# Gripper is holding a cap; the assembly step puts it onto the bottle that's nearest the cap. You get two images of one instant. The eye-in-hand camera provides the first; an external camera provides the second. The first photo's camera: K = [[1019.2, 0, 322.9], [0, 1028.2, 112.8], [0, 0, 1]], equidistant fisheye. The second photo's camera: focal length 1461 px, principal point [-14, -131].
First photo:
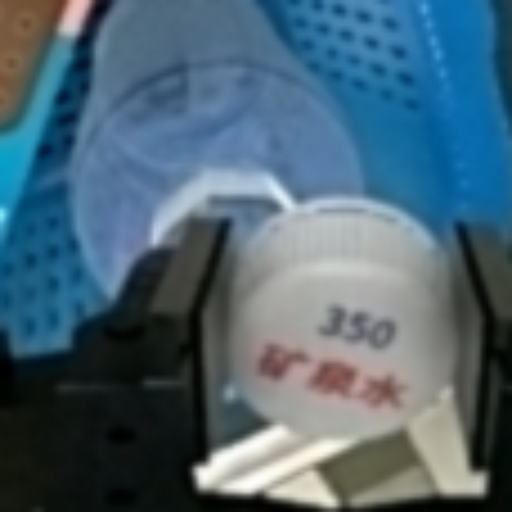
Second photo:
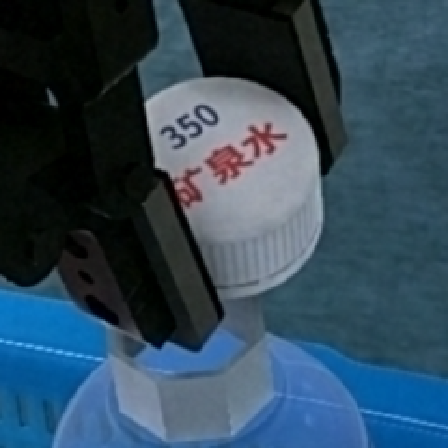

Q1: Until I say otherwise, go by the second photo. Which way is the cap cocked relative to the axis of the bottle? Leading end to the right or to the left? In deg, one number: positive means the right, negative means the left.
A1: -1
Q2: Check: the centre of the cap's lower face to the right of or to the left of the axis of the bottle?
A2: right
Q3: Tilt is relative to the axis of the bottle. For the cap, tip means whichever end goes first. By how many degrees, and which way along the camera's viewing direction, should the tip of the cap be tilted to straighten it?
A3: 16° toward the camera
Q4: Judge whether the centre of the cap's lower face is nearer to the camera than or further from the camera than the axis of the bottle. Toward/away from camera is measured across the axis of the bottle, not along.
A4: further
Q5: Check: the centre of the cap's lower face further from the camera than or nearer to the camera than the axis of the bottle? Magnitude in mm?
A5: 11.6 mm further
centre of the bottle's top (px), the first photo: [236, 272]
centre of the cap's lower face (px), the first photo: [341, 290]
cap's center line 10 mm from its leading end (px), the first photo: [341, 331]
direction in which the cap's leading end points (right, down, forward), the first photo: [0.01, -0.44, 0.90]
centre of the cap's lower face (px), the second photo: [222, 212]
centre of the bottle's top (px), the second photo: [184, 320]
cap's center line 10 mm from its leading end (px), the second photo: [218, 176]
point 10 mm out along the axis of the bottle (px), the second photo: [175, 273]
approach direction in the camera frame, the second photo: [0.19, 0.89, 0.42]
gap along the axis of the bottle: 11.4 mm
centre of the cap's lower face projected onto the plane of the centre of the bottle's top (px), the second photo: [230, 265]
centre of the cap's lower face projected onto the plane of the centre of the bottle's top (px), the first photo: [327, 260]
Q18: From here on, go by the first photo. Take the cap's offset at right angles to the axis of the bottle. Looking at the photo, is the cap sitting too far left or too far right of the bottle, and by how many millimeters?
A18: Too far right, 14.3 mm
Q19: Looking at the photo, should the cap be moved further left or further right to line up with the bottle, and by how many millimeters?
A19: Further left, 14.3 mm
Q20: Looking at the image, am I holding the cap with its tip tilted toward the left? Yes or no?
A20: No
